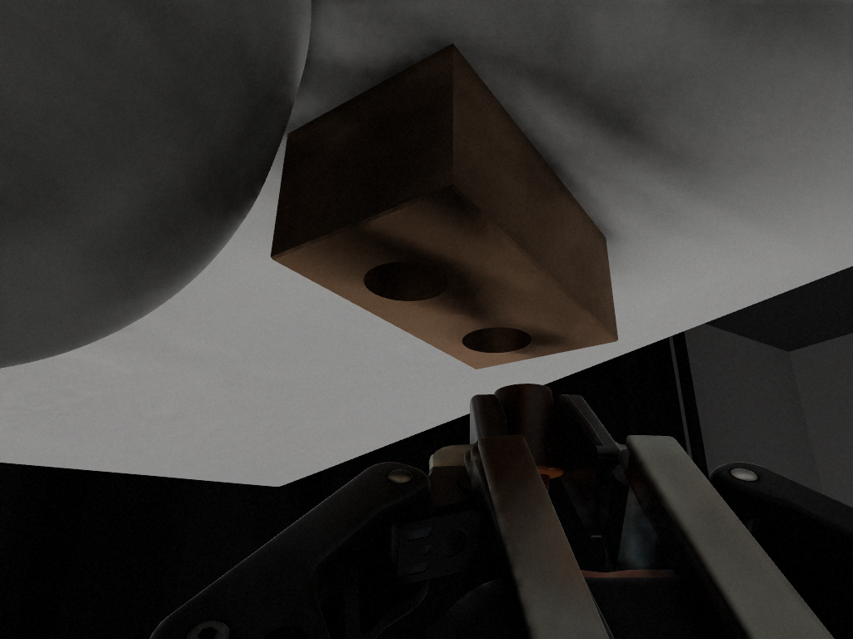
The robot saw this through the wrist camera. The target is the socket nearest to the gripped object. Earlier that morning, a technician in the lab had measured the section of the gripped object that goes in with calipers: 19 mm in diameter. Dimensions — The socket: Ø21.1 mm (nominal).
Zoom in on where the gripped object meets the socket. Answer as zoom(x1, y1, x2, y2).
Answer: zoom(420, 310, 620, 510)
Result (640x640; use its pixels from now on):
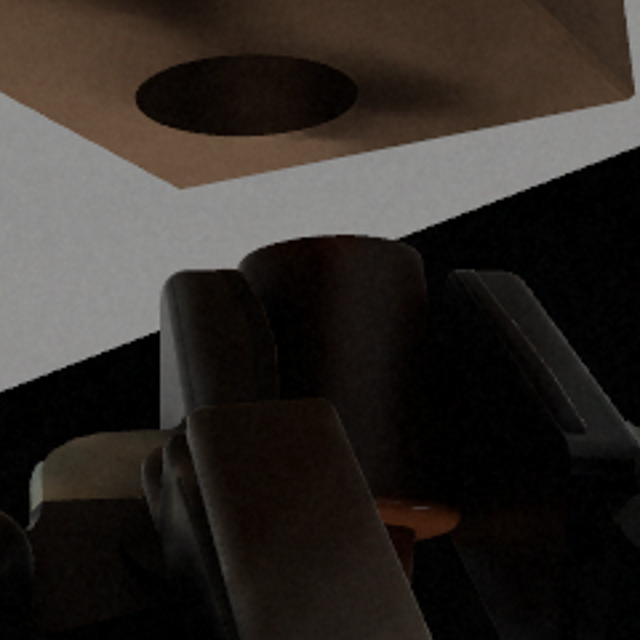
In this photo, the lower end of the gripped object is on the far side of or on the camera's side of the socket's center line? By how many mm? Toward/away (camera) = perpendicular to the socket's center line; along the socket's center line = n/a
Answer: Far side, 2.0 mm
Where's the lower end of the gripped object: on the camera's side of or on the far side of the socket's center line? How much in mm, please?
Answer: Far side, 2.0 mm
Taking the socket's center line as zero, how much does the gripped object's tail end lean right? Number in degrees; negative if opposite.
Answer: 1
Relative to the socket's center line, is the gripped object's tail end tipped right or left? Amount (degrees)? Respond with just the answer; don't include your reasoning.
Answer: Right, 1 degree
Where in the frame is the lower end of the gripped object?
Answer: [328, 262]
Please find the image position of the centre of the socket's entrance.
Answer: [245, 97]
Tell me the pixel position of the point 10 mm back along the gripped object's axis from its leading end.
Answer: [336, 369]
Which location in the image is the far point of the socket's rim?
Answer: [249, 136]
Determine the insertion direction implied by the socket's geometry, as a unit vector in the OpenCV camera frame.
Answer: [0.02, -0.92, 0.40]
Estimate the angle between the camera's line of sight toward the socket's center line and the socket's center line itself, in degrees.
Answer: 68 degrees
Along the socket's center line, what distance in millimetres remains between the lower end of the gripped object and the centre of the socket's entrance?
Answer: 15.8 mm
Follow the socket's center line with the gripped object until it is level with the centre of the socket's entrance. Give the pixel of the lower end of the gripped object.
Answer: [320, 102]
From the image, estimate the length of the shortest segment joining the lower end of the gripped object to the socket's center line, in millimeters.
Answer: 7.3 mm
